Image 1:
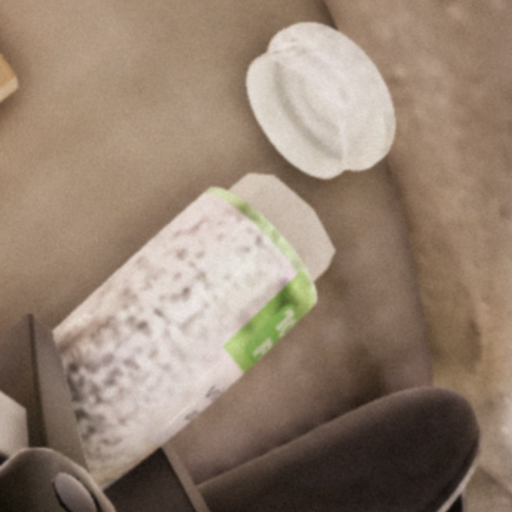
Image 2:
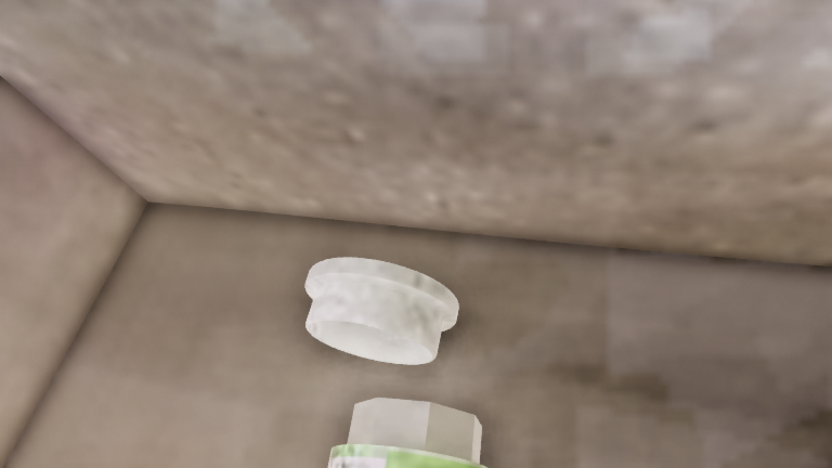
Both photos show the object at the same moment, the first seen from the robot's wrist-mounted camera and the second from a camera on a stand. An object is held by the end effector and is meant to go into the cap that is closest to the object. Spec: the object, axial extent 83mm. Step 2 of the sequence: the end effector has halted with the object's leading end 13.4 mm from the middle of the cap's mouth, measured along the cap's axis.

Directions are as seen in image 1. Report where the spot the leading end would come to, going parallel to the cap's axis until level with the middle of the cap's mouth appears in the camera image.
[337, 184]

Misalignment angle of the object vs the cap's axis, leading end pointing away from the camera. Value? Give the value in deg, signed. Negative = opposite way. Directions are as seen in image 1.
1

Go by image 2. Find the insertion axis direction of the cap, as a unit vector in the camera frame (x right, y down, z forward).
[0.20, -0.87, 0.44]

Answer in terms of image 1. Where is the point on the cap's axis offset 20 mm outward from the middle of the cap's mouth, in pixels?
[214, 171]

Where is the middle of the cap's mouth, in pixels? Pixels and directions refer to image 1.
[292, 119]

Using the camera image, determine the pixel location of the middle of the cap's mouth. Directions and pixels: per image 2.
[370, 343]

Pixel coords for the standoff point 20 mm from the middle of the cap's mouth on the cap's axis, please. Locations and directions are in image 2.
[346, 441]

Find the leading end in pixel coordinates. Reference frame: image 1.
[289, 220]

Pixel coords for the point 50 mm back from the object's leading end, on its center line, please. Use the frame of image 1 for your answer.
[92, 397]

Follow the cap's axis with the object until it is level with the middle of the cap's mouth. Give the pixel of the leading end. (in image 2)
[432, 344]

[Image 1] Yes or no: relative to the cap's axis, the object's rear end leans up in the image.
No

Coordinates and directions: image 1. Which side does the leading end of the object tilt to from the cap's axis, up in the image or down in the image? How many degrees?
Up, 5°

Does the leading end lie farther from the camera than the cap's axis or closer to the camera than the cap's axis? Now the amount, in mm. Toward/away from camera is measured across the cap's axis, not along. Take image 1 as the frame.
0 mm

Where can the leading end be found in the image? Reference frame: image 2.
[419, 415]

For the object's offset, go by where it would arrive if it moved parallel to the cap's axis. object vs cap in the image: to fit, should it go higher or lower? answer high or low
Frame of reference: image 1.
high

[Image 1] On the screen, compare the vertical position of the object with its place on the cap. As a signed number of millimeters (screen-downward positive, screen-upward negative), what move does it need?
-16 mm

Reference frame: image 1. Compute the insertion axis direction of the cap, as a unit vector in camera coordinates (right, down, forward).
[0.80, -0.59, 0.05]

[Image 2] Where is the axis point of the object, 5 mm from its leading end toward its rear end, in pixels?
[415, 443]

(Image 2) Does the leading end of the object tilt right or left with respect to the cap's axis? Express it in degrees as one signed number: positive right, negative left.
-3
